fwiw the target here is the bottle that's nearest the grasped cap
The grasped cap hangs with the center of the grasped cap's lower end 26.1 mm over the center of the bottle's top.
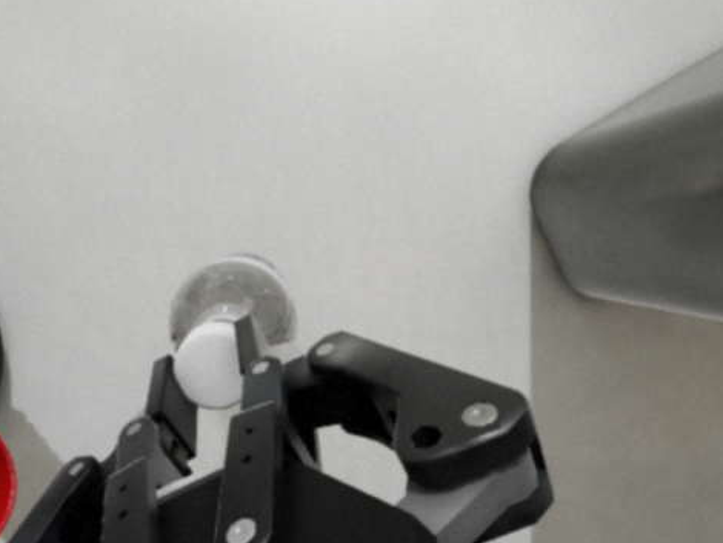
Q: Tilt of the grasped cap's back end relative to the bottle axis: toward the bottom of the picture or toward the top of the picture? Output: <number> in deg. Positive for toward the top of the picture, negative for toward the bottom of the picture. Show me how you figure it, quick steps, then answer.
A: Leading end at [218, 361]
10 mm back along its center line: [215, 367]
If it were straight, that would be at [215, 367]
The difference has a component of 0.2 px toward the bottom of the picture
At about 2.68 px/mm, that's 0.2 / 2.68 = 0.1 mm
Its back end leans asin(0.1 / 10) = 1° that way, so its leading end points toward the top of the picture
Final answer: -1
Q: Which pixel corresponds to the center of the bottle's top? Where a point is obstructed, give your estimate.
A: [225, 342]
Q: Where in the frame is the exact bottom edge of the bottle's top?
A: [225, 378]
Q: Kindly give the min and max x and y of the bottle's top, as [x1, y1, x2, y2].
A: [188, 306, 262, 378]
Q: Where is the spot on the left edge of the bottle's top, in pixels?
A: [188, 342]
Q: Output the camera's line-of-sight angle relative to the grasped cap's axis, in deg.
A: 15°
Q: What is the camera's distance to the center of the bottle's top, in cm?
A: 21.5 cm
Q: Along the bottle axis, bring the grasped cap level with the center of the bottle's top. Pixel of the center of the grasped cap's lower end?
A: [223, 346]
